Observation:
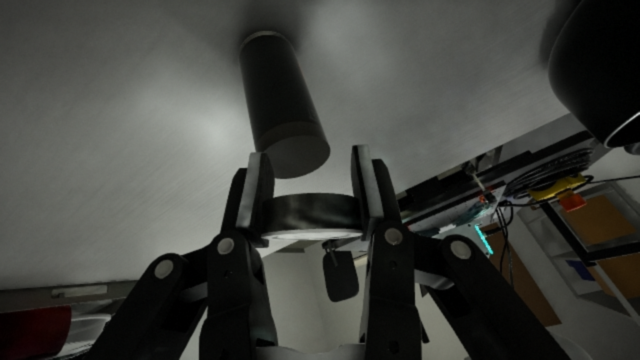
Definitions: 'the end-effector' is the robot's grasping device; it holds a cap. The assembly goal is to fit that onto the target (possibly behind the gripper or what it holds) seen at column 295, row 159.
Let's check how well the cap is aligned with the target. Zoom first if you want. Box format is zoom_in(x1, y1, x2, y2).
zoom_in(180, 50, 450, 320)
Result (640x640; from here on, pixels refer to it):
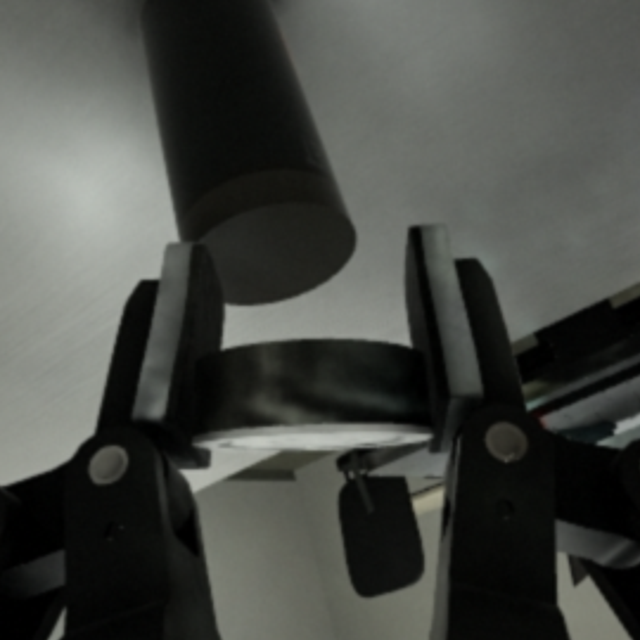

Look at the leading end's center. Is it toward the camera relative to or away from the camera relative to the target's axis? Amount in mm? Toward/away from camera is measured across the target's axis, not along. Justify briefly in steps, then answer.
Leading end at [311, 367], target at [273, 260]
Gap along the axis ≈ 35.3 mm
Pushed straight on, it lands at [266, 210]
Its miss has a component of 49.3 px toward the camera
Scale that way ≈ 2.67 px/mm
Offset = 49.3 / 2.67 = 18.5 mm
So: Toward, 18.5 mm

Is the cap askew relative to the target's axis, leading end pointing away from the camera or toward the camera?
Toward

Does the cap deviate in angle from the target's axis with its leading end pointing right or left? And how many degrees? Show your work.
Leading end at [311, 367]
10 mm back along its center line: [313, 425]
If it were straight, that would be at [327, 421]
The difference has a component of 14.6 px left
At about 5.95 px/mm, that's 14.6 / 5.95 = 2.5 mm
Its back end leans asin(2.5 / 10) = 14° that way, so its leading end points right
So: Right, 14°

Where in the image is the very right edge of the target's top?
[357, 237]

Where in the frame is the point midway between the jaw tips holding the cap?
[309, 254]

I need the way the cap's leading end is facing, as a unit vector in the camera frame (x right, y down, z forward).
[-0.04, -0.95, 0.30]

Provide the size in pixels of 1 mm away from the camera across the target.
2.3

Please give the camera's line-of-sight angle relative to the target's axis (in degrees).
57°

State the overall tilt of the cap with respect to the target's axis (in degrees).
17°
